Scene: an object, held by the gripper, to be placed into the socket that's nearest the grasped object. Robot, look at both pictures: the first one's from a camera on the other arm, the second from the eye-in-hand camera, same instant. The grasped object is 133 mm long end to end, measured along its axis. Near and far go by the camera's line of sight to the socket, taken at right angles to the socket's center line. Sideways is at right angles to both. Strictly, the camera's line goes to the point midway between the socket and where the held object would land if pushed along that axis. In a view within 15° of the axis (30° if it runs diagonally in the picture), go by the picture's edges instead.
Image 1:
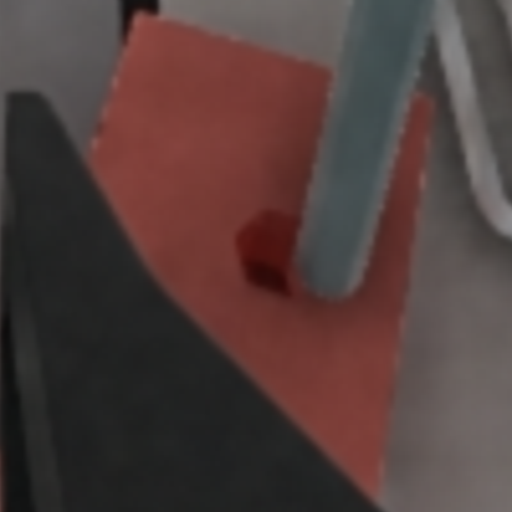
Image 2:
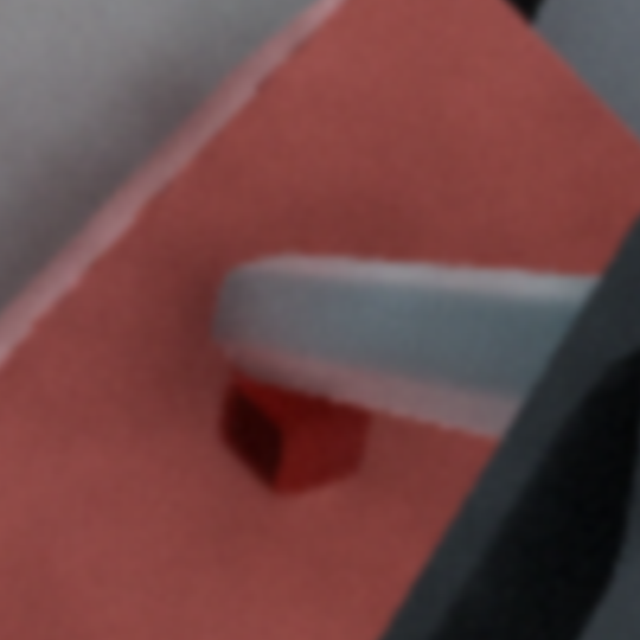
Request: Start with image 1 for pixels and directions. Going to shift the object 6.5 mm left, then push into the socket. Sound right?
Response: Not yet. Tilt the object's back end 8.9 degrees right and 13.4 degrees to the near side, pivoting on its leading end. Then make that move, and push it straight in.
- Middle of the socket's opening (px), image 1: (278, 251)
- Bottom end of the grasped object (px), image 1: (327, 271)
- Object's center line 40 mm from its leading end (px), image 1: (383, 43)
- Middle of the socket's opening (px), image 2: (297, 413)
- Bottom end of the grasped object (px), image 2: (270, 317)
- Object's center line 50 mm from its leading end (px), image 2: (509, 354)
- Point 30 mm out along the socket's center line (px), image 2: (480, 320)
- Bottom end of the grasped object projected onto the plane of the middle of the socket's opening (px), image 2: (252, 328)
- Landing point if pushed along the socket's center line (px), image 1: (321, 282)
